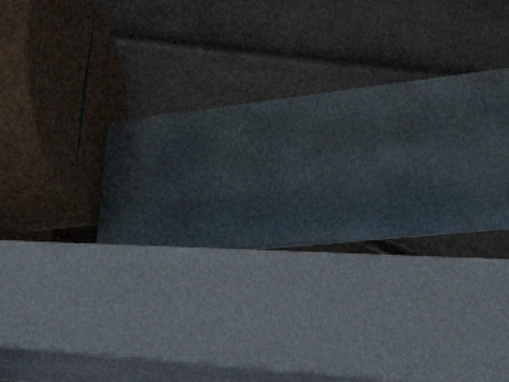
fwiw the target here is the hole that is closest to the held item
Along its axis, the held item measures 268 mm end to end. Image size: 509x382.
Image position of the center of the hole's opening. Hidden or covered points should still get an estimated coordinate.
[84, 92]
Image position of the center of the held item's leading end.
[102, 188]
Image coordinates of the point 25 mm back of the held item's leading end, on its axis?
[180, 180]
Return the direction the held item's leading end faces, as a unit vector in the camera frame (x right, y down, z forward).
[-0.91, 0.16, 0.37]
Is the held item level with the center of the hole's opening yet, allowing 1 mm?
yes
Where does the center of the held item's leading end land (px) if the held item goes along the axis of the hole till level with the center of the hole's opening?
[101, 189]
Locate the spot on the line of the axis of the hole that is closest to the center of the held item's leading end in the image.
[85, 92]
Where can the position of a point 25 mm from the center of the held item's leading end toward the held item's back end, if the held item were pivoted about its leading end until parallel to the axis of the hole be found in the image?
[179, 179]
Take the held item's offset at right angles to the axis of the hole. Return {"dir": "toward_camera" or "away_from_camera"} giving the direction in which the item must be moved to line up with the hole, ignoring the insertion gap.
{"dir": "toward_camera"}
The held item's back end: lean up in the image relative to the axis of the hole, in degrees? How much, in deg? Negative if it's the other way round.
-1
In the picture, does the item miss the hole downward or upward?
It misses downward in the picture.
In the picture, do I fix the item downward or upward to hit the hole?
Fix it upward in the picture.
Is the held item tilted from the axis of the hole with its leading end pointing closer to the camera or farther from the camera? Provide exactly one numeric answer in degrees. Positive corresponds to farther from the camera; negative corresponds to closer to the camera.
-1
